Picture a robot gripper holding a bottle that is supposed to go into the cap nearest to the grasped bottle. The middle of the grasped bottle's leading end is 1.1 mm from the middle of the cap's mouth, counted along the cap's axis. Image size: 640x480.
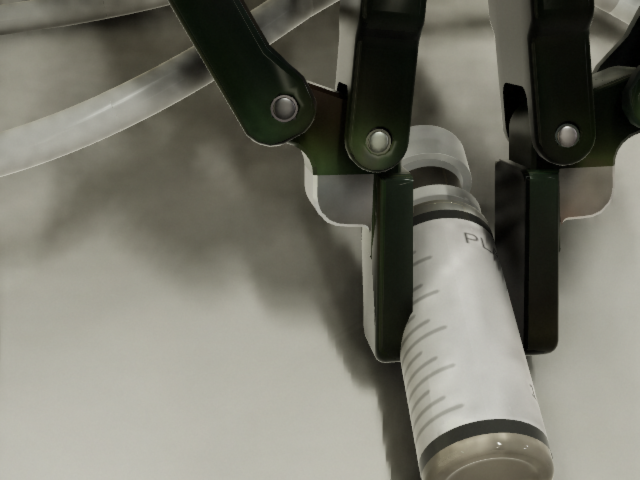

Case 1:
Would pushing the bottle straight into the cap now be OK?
Yes. It's lined up and straight, so guide it straight in.

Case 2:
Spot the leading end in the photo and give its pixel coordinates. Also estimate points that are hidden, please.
(425, 191)

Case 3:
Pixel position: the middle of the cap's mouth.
(423, 188)

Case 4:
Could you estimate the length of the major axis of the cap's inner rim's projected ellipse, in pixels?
79 px

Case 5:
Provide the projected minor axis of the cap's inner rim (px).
56 px

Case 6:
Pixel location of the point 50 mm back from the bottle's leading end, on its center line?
(464, 368)

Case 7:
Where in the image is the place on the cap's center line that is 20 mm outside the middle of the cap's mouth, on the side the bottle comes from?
(437, 253)

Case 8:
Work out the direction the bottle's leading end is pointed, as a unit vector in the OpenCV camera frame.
[-0.09, -0.72, 0.69]

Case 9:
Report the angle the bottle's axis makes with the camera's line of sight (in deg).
45°

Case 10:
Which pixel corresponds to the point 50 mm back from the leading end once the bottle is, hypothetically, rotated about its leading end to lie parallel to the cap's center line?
(463, 369)

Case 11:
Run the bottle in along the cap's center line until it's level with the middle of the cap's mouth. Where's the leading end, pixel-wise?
(424, 188)
